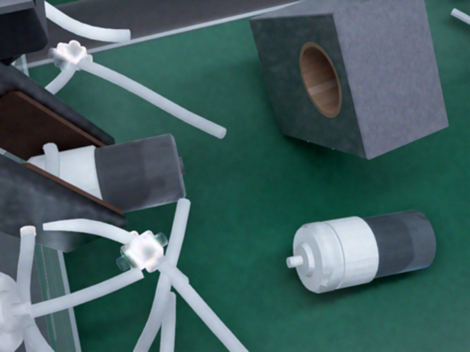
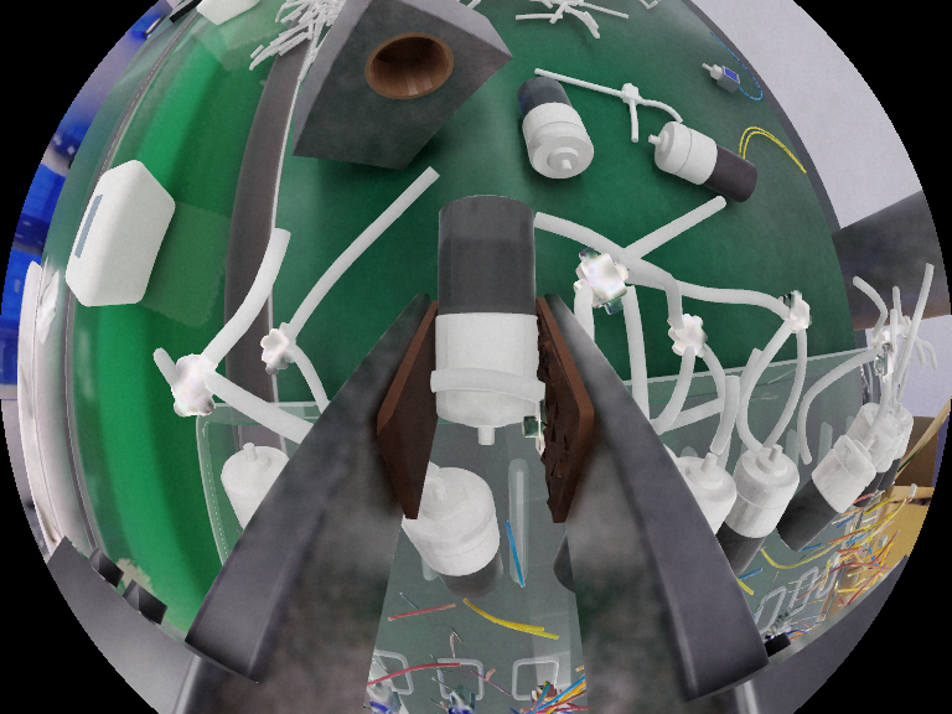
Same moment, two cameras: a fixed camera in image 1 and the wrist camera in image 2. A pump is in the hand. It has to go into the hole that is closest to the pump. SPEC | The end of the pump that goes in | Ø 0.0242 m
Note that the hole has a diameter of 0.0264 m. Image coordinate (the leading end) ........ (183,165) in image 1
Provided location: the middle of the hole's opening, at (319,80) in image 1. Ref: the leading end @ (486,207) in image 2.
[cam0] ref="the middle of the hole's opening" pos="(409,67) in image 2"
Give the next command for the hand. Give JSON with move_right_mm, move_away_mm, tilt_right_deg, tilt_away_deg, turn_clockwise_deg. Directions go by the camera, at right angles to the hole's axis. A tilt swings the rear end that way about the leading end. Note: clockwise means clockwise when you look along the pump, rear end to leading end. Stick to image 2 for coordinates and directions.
{"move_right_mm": -9.2, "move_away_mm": -6.9, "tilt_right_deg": 15, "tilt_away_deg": -6, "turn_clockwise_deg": 0}
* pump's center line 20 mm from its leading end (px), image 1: (127,176)
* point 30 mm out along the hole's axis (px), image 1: (250,106)
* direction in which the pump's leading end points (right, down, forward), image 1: [0.98, -0.20, 0.07]
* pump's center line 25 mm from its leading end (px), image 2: (486,300)
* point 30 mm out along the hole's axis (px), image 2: (424,120)
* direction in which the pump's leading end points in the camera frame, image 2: [0.00, -1.00, -0.05]
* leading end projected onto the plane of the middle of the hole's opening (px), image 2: (440,73)
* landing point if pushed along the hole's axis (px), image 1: (329,108)
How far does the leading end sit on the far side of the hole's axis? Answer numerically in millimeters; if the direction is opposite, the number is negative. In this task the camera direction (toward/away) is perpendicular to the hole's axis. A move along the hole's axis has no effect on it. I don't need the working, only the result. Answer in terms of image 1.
1
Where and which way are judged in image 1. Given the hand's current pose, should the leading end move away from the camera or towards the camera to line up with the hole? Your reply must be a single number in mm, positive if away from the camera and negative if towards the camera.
-1
